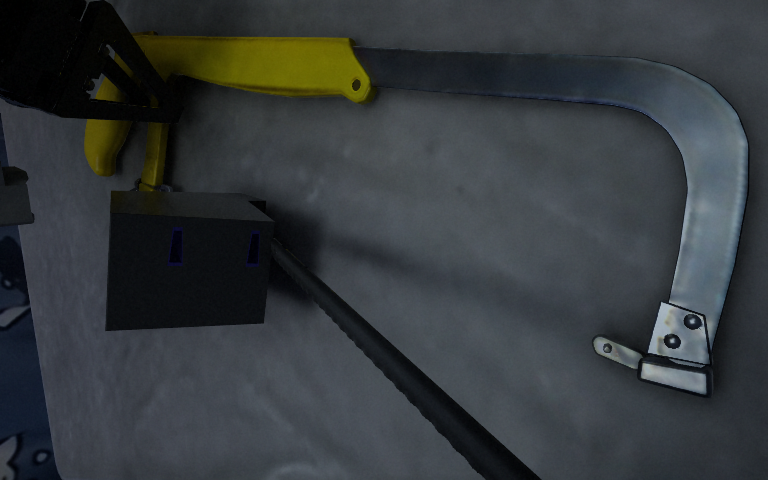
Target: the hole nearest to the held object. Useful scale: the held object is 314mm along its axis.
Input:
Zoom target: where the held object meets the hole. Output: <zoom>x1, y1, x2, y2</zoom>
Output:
<zoom>210, 180, 310, 280</zoom>
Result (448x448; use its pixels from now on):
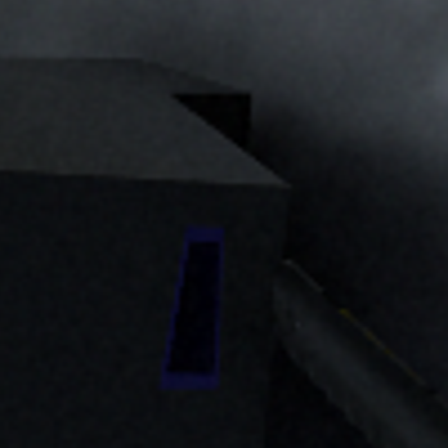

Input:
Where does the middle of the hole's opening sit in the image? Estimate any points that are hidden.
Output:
(201, 308)

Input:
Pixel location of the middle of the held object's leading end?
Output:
(276, 296)

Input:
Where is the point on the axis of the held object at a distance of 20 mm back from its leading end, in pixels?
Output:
(331, 349)

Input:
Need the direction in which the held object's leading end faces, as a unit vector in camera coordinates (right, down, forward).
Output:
[-0.46, -0.25, 0.85]

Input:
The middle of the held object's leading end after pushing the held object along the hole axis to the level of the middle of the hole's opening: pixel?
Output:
(268, 288)

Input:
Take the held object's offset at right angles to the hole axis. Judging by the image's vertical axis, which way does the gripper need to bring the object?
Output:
Down

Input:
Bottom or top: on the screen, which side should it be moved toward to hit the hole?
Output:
bottom
